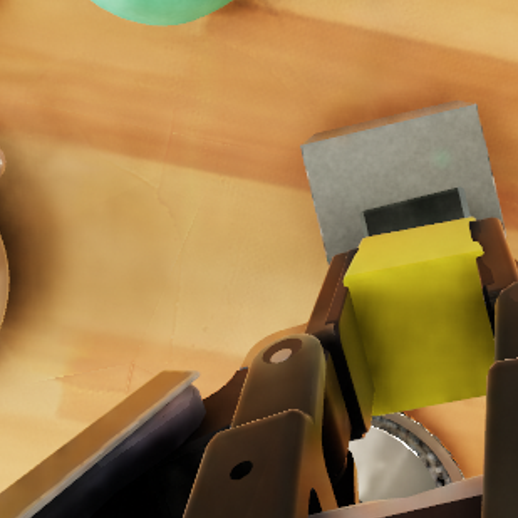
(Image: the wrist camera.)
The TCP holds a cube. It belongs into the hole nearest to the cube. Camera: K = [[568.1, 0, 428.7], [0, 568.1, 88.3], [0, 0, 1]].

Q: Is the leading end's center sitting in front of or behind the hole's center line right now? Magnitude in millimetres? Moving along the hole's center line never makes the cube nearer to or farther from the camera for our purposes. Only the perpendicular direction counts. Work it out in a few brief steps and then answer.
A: Leading end at (429,282), hole at (423,250)
Gap along the axis ≈ 18.4 mm
Pushed straight in, it lands at (423,260)
Its miss has a component of 9.1 px away from the viewer
Scale that way ≈ 3.49 px/mm
Offset = 9.1 / 3.49 = 2.6 mm
=> 2.6 mm behind
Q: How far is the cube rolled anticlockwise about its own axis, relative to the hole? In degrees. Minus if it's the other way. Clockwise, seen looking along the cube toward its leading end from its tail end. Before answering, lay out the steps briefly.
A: Across its leading end, its midline runs from (372,293) to (486,271)
Matched to the hole, that would run from (372,295) to (486,270)
So it's rolled about 2° clockwise
=> -2
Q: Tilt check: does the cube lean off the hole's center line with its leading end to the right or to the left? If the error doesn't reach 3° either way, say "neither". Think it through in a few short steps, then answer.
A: Leading end at (429,282)
20 mm back along its center line: (427,316)
If it were straight, that would be at (437,314)
The difference has a component of 10.2 px to the left
At about 4.64 px/mm, that's 10.2 / 4.64 = 2.2 mm
Its tail end leans asin(2.2 / 20) = 6° that way, so its leading end points to the right
=> Right
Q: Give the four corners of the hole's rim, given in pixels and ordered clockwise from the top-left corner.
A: (358,211), (463,185), (487,289), (382,316)
